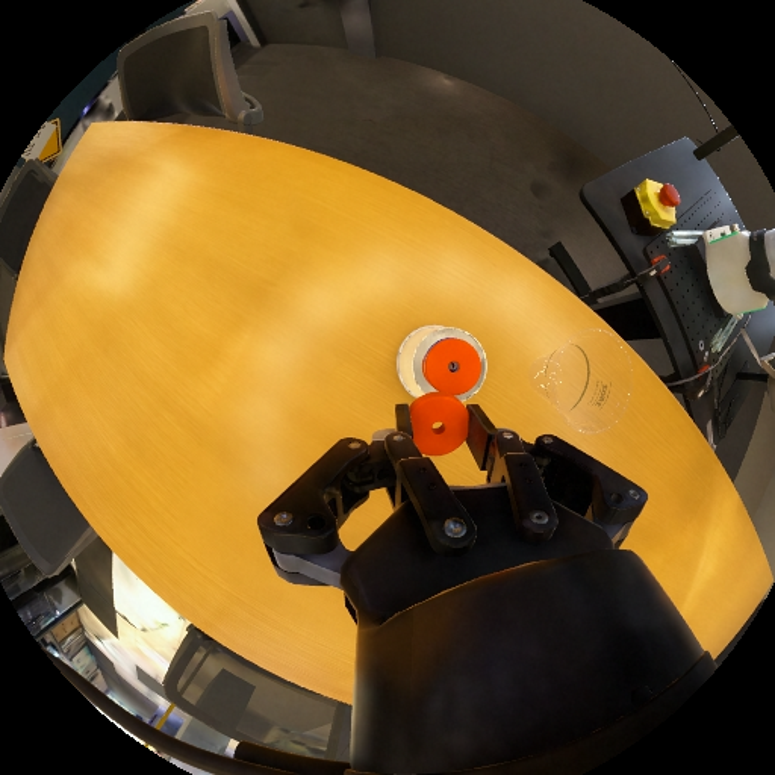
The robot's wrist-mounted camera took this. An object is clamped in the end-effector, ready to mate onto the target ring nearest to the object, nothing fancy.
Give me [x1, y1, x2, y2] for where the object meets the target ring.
[310, 280, 590, 560]
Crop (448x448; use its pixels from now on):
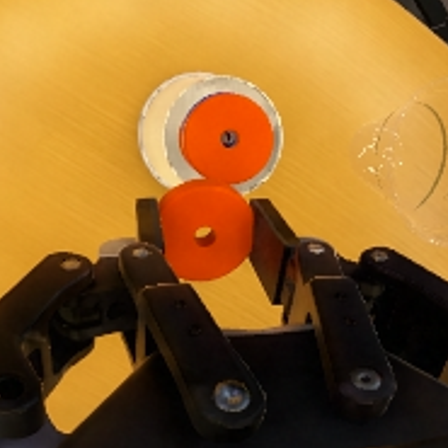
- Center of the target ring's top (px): [230, 139]
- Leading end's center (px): [200, 225]
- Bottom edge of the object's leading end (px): [197, 270]
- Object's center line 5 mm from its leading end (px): [202, 231]
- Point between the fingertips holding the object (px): [200, 220]
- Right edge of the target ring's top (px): [274, 139]
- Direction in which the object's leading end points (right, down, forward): [-0.02, -0.31, 0.95]

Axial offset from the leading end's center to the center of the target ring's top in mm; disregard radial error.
Unclear from nearly end-on: roughly 14 to 35 mm. A look from the side would help.
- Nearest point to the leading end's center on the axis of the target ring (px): [239, 140]
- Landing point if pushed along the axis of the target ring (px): [195, 215]

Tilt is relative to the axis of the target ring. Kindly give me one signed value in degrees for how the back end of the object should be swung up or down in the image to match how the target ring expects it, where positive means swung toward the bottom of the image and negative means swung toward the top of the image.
-13.1°

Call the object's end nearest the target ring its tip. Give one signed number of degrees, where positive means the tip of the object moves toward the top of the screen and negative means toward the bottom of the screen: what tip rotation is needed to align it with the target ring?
-13.1

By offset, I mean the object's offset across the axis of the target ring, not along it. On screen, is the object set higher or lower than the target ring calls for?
lower
